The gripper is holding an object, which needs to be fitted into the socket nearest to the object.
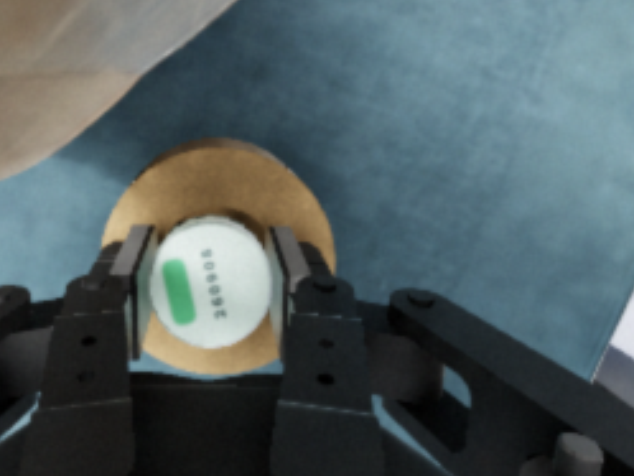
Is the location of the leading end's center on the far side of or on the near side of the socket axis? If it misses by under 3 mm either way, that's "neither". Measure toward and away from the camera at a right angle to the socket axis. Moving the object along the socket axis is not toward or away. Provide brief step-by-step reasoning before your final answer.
Leading end at [211, 272], socket at [217, 265]
Gap along the axis ≈ 7.0 mm
Pushed straight in, it lands at [210, 264]
Its miss has a component of 1.0 px to the near side
Scale that way ≈ 3.13 px/mm
Offset = 1.0 / 3.13 = 0.3 mm
Answer: neither
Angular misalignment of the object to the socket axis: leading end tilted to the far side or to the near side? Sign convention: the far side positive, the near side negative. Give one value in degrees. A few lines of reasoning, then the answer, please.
If it were straight, the object would be seen about 20° from end-on
It's seen about 9° from end-on
Its tail end leans 20 - 9 = 11° to the near side, so its leading end points to the far side
Answer: 11
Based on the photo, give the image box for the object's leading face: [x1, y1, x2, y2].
[153, 214, 268, 330]
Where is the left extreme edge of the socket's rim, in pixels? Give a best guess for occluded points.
[158, 268]
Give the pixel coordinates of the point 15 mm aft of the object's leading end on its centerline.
[210, 281]
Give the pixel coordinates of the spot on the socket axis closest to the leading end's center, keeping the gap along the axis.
[218, 273]
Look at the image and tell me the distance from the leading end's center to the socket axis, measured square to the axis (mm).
2.2
